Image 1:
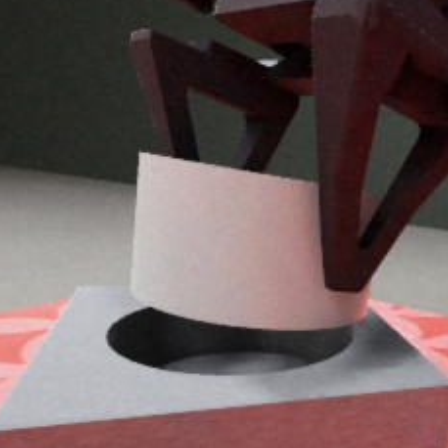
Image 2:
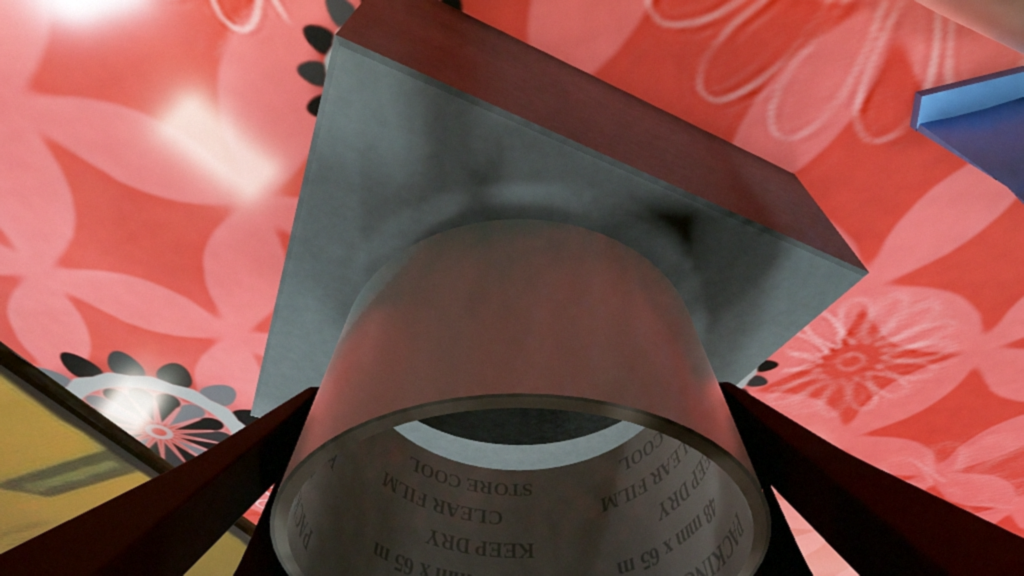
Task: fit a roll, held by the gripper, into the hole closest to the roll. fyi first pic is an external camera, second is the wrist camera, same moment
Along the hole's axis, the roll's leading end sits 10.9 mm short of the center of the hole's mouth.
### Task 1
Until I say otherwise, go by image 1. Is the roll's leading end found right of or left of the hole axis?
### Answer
Right

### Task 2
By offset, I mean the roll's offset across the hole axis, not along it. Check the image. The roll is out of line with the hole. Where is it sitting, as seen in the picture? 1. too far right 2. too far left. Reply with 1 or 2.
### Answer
1

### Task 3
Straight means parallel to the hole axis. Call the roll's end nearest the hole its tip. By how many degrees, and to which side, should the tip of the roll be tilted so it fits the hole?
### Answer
5° to the right

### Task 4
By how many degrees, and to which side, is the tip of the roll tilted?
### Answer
5° to the left

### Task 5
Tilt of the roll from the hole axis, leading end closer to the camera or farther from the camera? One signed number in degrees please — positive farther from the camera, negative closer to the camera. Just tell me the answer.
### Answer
-3

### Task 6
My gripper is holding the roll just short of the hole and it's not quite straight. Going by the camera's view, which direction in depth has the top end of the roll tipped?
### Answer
Away from the camera

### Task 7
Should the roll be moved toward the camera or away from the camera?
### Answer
toward the camera

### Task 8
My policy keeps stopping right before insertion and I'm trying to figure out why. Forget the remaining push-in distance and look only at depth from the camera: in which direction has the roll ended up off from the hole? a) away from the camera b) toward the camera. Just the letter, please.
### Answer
a
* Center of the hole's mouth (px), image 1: (239, 327)
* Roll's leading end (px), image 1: (257, 296)
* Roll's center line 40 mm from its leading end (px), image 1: (269, 189)
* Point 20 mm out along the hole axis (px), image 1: (240, 275)
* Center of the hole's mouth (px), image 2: (518, 356)
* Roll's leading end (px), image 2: (518, 371)
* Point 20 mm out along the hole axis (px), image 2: (518, 421)
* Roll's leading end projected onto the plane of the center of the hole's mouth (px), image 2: (518, 338)
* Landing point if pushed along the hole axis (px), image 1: (256, 324)
